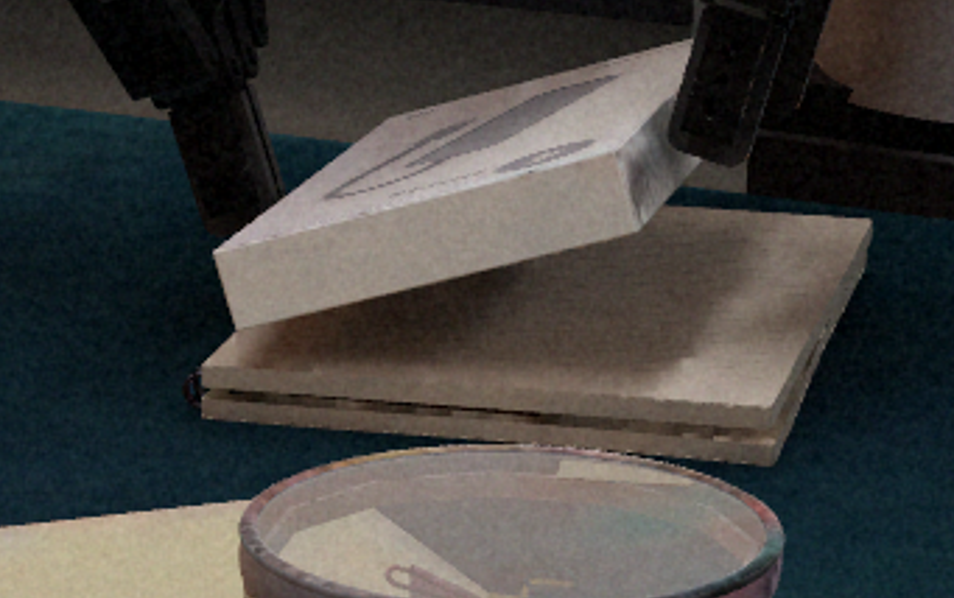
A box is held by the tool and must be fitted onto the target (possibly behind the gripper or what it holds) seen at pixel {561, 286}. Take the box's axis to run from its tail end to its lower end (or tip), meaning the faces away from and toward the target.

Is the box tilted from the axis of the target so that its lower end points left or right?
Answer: right
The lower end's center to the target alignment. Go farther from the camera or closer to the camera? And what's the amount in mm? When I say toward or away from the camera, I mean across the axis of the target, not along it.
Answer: Can't tell exactly from this view: probably between 5.0 mm farther and 18.0 mm farther. A closer look or another angle would help.
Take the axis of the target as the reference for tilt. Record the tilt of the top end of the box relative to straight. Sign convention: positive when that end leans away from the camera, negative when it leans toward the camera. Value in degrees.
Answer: 5°
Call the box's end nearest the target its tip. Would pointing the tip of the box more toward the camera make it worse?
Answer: Yes
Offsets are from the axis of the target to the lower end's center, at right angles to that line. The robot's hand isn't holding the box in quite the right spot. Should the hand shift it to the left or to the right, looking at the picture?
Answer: It should shift it to the right.
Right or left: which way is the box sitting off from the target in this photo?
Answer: left
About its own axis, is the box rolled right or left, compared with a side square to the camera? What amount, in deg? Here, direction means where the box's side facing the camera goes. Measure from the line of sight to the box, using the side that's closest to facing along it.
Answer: 15 degrees left
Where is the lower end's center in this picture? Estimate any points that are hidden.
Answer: (514, 205)
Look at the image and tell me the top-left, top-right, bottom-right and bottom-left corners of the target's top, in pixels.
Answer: (199, 364), (389, 186), (875, 218), (773, 408)
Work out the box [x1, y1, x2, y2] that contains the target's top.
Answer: [199, 186, 875, 408]
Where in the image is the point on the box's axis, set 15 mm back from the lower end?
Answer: (500, 153)
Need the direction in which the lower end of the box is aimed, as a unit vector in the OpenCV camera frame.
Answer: [0.28, 0.94, 0.20]
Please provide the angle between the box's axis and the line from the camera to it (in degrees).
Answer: 82
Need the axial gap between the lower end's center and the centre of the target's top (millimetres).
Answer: 24.9
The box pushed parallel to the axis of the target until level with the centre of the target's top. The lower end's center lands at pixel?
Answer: (513, 293)
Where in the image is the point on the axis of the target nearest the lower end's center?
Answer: (563, 199)
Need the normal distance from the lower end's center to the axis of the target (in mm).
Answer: 16.1
